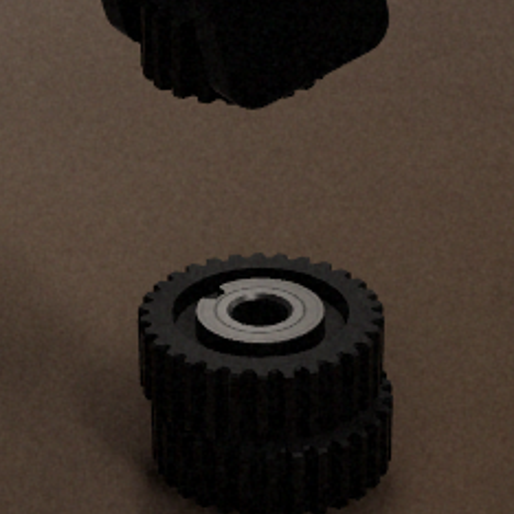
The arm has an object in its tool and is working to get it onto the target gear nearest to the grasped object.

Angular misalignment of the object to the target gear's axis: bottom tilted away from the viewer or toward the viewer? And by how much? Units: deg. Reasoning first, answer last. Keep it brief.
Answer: If it were straight, the object would be seen about 66° from end-on
It's seen about 66° from end-on
Its upper end leans 66 - 66 = 0°
So: 0°
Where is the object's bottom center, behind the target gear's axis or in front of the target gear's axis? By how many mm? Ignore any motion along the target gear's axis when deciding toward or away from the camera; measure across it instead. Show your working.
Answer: Bottom at [235, 66], target gear at [259, 309]
Gap along the axis ≈ 40.3 mm
Pushed straight on, it lands at [238, 352]
Its miss has a component of 42.2 px toward the viewer
Scale that way ≈ 3.95 px/mm
Offset = 42.2 / 3.95 = 10.7 mm
So: in front, 10.7 mm
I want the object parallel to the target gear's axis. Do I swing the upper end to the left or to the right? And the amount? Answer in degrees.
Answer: 0°
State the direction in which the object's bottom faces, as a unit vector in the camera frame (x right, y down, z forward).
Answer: [0.07, 0.87, 0.50]
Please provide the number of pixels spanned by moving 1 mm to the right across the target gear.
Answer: 7.6
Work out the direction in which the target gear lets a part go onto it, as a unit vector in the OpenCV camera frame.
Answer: [0.08, 0.87, 0.49]
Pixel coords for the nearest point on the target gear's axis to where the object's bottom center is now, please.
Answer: [258, 30]
